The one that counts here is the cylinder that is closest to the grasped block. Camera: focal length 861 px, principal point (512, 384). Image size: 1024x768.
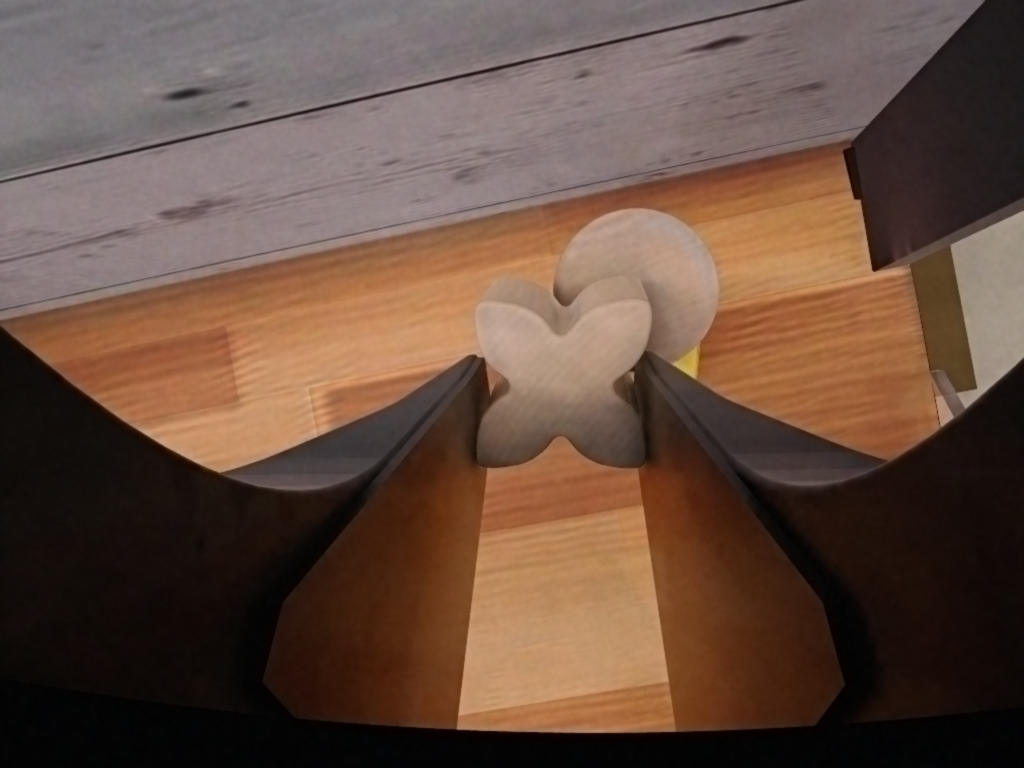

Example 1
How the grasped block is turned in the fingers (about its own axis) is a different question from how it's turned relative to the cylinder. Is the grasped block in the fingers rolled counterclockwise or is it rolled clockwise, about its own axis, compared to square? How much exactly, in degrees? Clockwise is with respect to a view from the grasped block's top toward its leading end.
Clockwise, 0.7°
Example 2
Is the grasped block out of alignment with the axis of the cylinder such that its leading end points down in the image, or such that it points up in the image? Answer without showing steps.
Up
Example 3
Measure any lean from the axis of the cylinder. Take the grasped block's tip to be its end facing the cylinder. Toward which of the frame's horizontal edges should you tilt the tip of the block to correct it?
Toward the bottom edge
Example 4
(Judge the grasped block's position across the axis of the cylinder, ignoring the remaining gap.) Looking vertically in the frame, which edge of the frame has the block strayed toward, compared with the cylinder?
The bottom edge
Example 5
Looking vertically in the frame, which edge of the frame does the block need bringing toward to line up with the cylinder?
The top edge
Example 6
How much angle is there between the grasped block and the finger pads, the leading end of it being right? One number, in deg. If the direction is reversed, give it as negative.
+1.5
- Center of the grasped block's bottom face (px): (565, 349)
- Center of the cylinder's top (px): (635, 289)
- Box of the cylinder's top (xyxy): [552, 207, 719, 372]
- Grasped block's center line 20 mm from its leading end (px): (561, 379)
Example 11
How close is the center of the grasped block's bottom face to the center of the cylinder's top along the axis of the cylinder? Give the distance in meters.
Can't tell exactly from nearly end-on: about 0.0000 to 0.0160 m. A look from the side would help.
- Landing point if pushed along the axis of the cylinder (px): (566, 351)
